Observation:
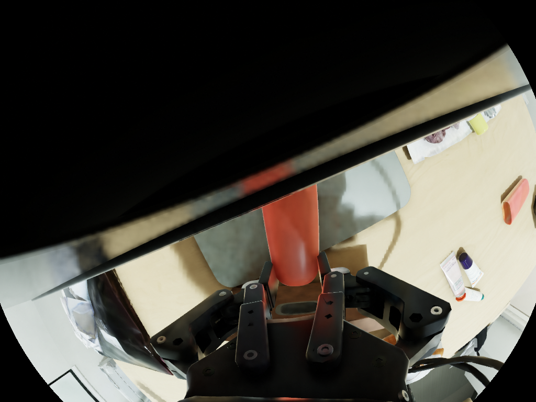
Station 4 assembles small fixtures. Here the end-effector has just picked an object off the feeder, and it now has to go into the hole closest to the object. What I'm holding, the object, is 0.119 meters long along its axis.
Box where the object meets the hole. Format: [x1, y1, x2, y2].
[210, 200, 380, 370]
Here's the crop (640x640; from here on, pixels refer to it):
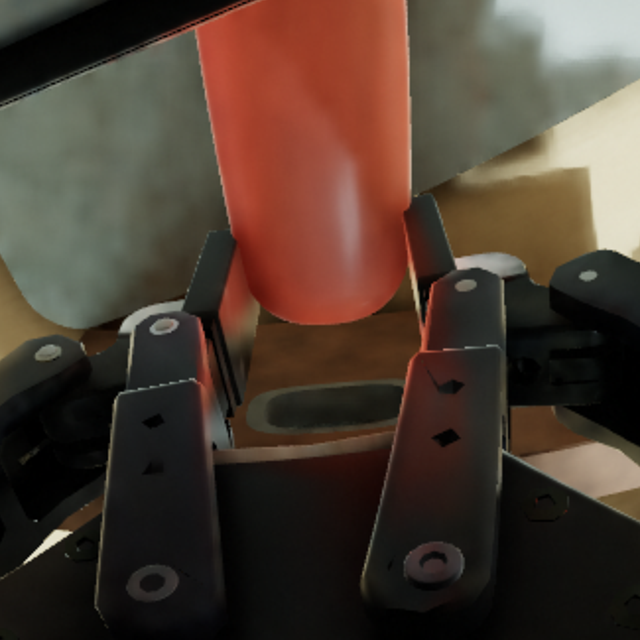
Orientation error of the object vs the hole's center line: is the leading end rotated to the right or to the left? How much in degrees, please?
1 degree left
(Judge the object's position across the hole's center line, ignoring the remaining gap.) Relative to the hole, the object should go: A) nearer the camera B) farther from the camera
B
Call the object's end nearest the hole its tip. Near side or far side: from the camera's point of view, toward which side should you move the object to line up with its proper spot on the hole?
Far side
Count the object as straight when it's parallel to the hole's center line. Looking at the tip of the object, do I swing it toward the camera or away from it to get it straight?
Toward
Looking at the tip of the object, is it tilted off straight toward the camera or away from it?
Away
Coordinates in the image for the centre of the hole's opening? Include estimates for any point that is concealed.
[337, 406]
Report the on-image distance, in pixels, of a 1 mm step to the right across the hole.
4.1
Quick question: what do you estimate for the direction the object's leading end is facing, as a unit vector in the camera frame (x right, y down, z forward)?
[0.12, 0.99, 0.09]
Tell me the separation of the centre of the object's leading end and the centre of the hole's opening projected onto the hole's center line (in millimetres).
29.8
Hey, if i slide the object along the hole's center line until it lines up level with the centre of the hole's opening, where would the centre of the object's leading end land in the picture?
[339, 425]
